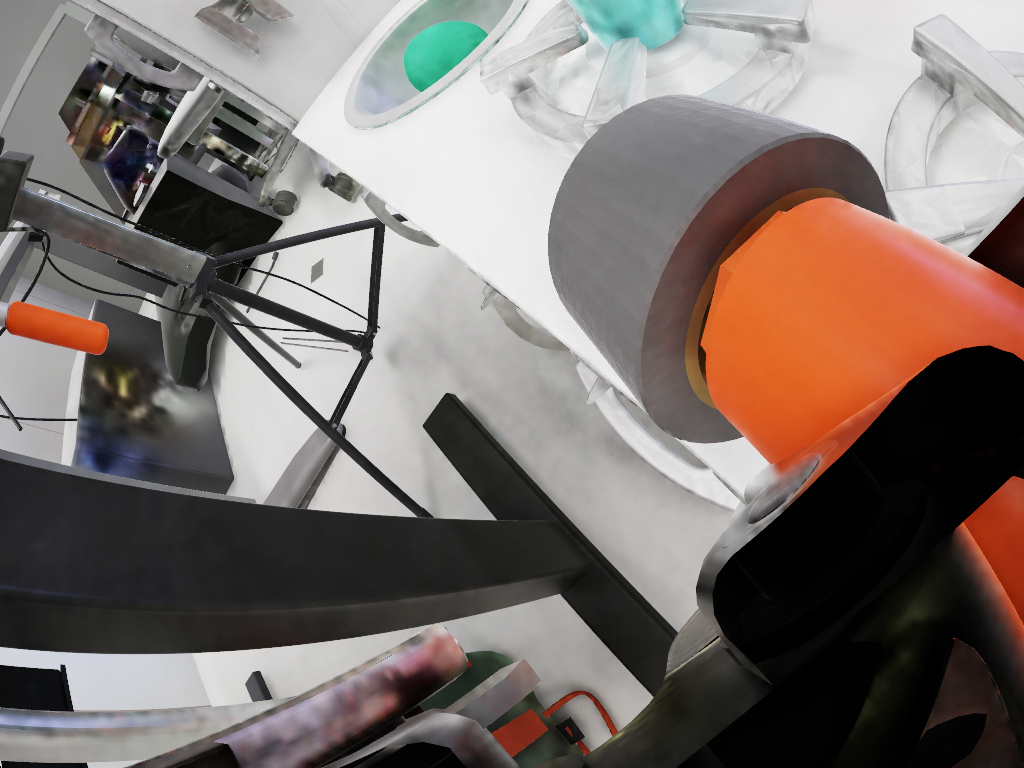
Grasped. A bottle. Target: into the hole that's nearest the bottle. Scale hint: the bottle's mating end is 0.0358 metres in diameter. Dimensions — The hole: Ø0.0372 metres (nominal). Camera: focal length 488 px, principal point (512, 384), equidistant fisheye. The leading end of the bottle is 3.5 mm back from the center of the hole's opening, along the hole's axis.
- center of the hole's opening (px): (788, 310)
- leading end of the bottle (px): (780, 305)
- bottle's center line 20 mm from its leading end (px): (881, 378)
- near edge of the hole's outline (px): (727, 265)
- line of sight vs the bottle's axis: 52°
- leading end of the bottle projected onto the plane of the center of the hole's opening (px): (765, 293)
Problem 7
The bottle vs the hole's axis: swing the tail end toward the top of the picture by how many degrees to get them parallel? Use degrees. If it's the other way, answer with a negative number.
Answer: -3
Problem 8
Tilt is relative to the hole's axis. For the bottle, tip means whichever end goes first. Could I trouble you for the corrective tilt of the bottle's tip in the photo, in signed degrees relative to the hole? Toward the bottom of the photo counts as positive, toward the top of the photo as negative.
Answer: -3°
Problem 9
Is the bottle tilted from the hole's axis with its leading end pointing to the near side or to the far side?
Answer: far side
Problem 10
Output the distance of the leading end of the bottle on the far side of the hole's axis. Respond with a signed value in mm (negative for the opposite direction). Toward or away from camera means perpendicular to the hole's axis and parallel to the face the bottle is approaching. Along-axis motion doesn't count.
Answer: -7.7
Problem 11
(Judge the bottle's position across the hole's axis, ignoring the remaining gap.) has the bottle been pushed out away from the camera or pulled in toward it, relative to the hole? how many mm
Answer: pulled in toward the camera, 7.7 mm
